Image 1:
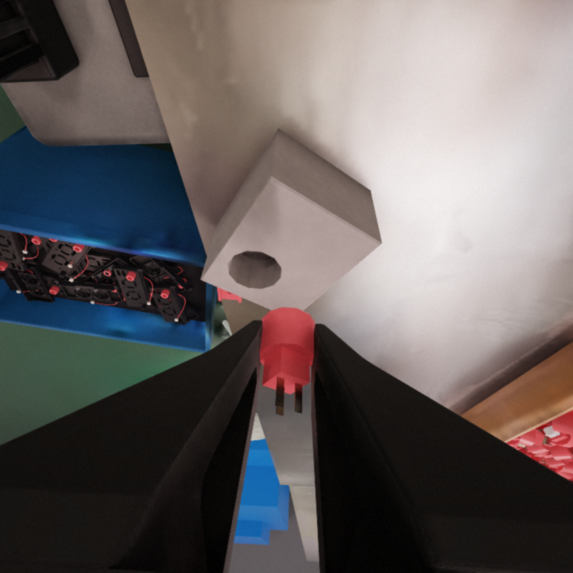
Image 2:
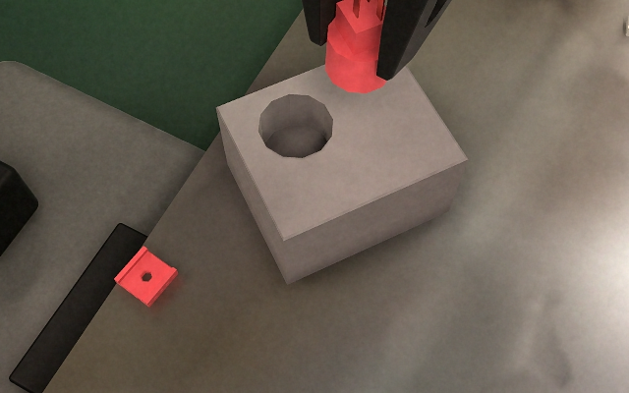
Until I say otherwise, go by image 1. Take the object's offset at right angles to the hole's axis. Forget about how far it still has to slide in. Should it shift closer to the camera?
No

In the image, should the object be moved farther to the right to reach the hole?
No

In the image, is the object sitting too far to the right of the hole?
Yes

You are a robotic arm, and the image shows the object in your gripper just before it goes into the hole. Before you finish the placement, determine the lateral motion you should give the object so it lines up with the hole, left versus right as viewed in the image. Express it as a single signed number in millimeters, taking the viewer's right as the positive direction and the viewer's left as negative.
-13.9 mm
